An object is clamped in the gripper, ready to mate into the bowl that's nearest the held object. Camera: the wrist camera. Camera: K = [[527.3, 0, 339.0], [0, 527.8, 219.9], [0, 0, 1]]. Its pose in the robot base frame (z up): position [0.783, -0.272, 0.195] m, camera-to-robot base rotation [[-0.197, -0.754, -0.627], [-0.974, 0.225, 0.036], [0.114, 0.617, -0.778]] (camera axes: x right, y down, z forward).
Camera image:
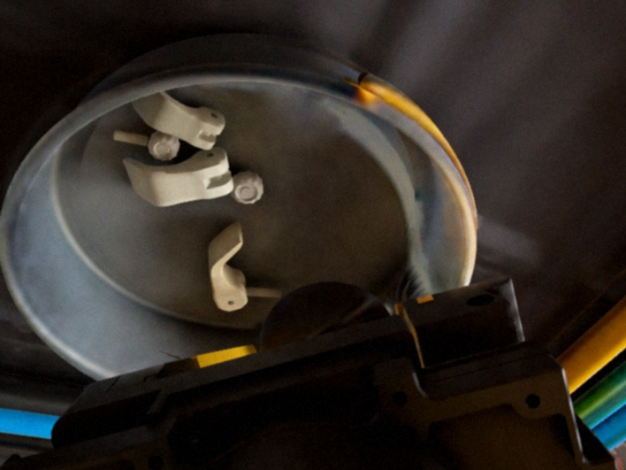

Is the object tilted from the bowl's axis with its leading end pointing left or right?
Right
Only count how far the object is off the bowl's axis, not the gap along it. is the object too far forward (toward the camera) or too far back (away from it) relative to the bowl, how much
too far back, 17.5 mm
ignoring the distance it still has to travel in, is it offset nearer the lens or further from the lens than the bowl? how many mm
further from the lens, 17.5 mm
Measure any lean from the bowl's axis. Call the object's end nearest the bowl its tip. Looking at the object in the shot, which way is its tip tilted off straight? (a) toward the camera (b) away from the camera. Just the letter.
b
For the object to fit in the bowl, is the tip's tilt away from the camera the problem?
Yes
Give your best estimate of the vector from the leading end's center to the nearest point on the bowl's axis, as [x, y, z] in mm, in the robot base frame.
[22.5, 20.3, 0.0]
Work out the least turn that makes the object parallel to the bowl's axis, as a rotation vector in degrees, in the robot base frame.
[-1, -21, 0]
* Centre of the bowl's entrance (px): (253, 287)
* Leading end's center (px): (328, 343)
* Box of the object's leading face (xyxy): [259, 280, 396, 401]
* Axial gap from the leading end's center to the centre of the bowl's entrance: 12.2 mm
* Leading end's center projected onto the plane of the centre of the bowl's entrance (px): (325, 317)
